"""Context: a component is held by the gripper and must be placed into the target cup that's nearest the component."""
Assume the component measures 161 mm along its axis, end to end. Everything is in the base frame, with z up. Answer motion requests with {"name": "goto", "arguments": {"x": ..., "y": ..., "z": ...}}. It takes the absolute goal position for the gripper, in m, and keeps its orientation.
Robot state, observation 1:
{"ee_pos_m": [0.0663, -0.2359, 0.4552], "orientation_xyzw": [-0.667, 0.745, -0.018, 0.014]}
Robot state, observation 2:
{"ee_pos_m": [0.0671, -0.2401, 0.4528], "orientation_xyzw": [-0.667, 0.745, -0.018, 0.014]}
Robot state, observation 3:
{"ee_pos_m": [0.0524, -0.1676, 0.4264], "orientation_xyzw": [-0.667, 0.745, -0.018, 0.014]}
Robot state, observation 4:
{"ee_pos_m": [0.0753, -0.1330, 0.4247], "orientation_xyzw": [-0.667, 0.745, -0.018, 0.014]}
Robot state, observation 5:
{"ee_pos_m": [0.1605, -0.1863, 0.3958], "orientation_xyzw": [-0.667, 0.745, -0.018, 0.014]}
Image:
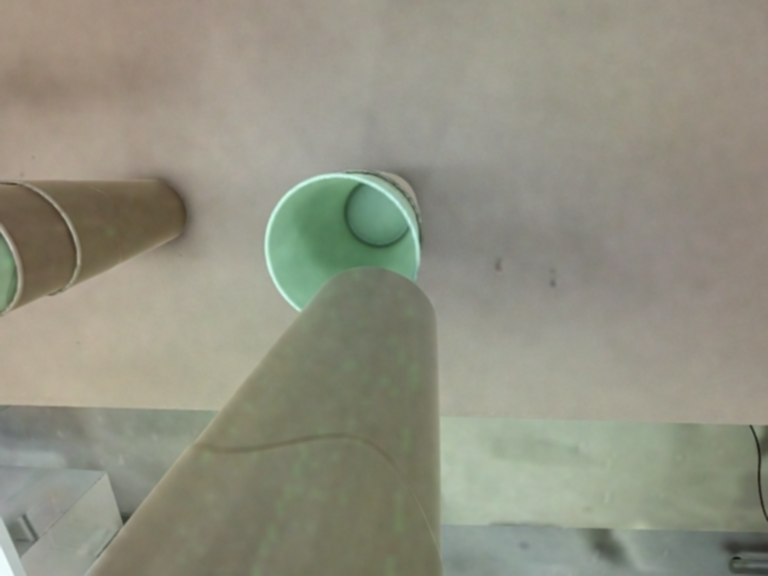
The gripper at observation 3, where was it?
[0.0524, -0.1676, 0.4264]
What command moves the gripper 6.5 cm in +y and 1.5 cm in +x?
{"name": "goto", "arguments": {"x": 0.1755, "y": -0.1213, "z": 0.3958}}
